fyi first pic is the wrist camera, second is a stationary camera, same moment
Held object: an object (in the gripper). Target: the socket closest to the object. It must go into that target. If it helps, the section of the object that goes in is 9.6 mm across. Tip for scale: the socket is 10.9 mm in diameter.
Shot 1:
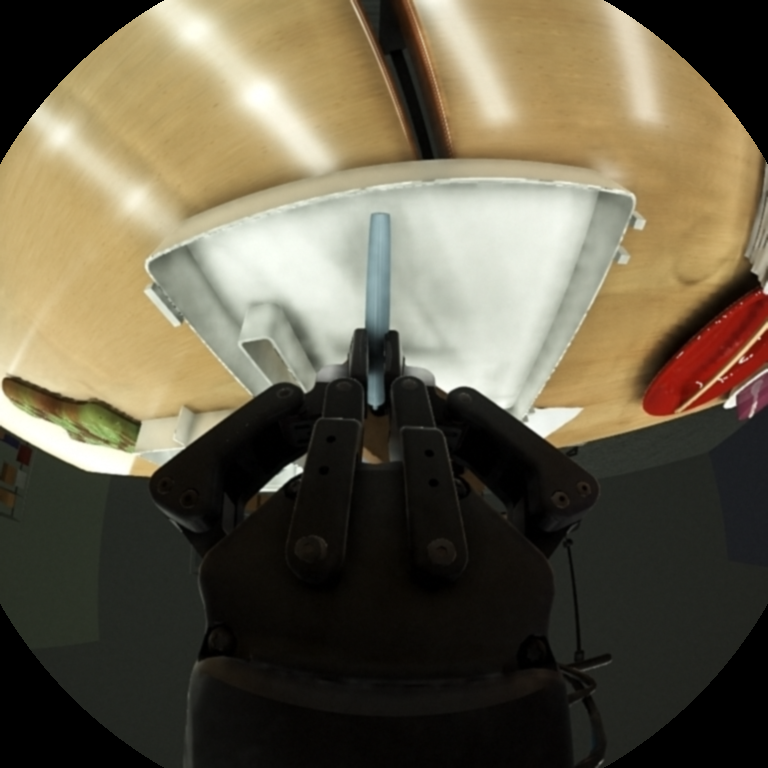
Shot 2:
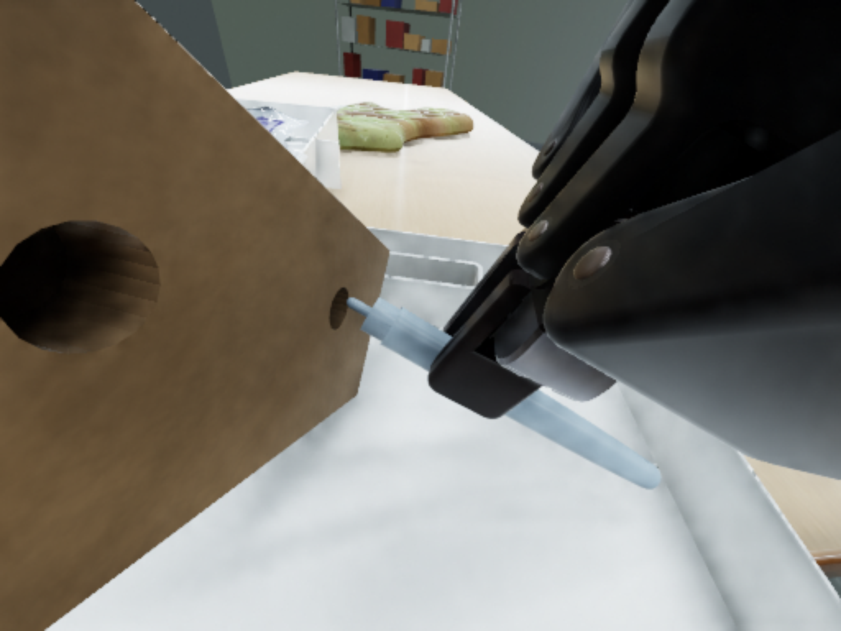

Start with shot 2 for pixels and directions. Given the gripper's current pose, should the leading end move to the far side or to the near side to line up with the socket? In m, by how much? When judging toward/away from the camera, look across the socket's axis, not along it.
Near side, 0.001 m
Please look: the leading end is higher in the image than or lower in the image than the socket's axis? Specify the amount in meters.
Higher, 0.003 m
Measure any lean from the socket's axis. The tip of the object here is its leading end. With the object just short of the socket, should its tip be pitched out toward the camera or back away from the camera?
Back away from the camera
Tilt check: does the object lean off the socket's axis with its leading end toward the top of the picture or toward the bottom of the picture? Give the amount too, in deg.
Up, 17°
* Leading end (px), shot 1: [375, 409]
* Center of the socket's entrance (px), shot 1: [379, 407]
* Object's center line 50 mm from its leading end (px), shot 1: [377, 325]
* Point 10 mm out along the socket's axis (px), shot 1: [379, 399]
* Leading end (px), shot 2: [347, 299]
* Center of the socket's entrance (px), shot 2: [339, 308]
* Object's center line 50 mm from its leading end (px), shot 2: [508, 395]
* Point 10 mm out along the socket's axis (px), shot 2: [377, 317]
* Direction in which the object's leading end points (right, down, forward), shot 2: [-0.85, -0.51, -0.11]
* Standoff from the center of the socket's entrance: 0.001 m
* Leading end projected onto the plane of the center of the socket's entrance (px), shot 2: [343, 298]
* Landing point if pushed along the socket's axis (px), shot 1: [375, 410]
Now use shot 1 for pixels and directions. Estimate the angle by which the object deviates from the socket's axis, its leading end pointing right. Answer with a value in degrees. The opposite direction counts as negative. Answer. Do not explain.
-2
